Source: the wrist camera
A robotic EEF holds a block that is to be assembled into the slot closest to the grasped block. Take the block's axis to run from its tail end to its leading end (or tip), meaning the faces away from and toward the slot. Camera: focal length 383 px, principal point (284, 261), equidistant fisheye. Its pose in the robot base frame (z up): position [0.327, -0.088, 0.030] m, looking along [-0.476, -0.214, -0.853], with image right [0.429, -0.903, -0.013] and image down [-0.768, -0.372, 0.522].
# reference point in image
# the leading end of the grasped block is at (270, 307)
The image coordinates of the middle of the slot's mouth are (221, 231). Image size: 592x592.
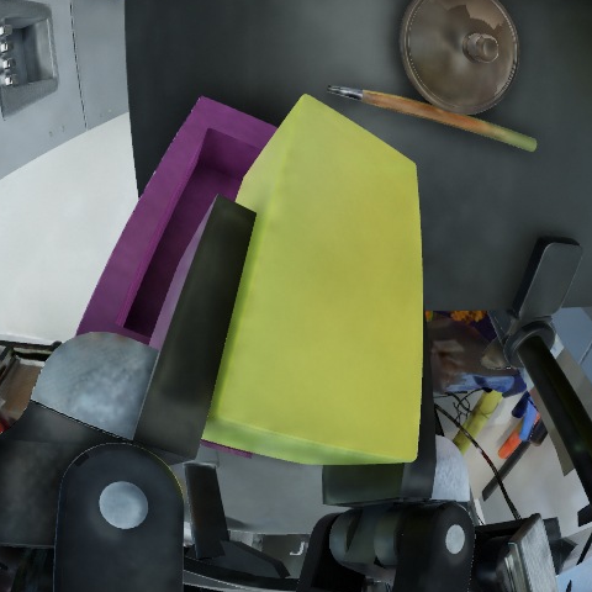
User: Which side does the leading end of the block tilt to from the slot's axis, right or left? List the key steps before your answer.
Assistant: Leading end at (270, 307)
20 mm back along its center line: (323, 268)
If it were straight, that would be at (310, 272)
The difference has a component of 13.8 px right
At about 5.42 px/mm, that's 13.8 / 5.42 = 2.5 mm
Its tail end leans asin(2.5 / 20) = 7° that way, so its leading end points left
So: left
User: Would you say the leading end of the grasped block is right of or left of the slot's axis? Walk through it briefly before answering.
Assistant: Leading end at (270, 307), slot at (221, 231)
Gap along the axis ≈ 8.2 mm
Pushed straight in, it lands at (259, 317)
Its miss has a component of 41.8 px right
Scale that way ≈ 4.13 px/mm
Offset = 41.8 / 4.13 = 10.1 mm
So: right
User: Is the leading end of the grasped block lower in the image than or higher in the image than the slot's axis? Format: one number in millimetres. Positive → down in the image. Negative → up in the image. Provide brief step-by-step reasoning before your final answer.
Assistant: Leading end at (270, 307), slot at (221, 231)
Gap along the axis ≈ 8.2 mm
Pushed straight in, it lands at (259, 317)
Its miss has a component of 79.8 px down in the image
Scale that way ≈ 3.91 px/mm
Offset = 79.8 / 3.91 = 20.4 mm
So: 20.4
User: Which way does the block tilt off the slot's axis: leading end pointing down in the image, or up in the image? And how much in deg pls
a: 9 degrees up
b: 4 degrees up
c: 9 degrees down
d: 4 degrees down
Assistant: d
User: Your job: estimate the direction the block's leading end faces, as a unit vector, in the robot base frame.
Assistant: [-0.90, 0.11, -0.43]
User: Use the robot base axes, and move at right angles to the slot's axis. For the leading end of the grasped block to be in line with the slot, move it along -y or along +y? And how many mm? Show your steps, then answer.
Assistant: Move right ≈ -10.1 mm, along [0.13, -0.97, -0.21]
Move down in the image ≈ -20.4 mm, along [-0.50, -0.25, 0.83]
y: -10.1 × -0.97 + -20.4 × -0.25 = 14.9 mm
So: +y, 14.9 mm
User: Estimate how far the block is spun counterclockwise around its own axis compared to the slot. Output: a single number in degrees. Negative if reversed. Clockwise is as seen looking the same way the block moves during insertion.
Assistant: 1
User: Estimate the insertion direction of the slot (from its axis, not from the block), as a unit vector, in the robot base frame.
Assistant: [-0.86, 0.00, -0.51]
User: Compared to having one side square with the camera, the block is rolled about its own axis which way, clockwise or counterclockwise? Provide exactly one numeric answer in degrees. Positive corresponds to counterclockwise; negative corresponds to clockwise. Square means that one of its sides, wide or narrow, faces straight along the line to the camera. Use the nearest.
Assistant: 36
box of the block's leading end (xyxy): [161, 176, 340, 464]
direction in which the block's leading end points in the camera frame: [-0.48, 0.42, 0.77]
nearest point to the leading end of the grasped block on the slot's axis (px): (229, 215)
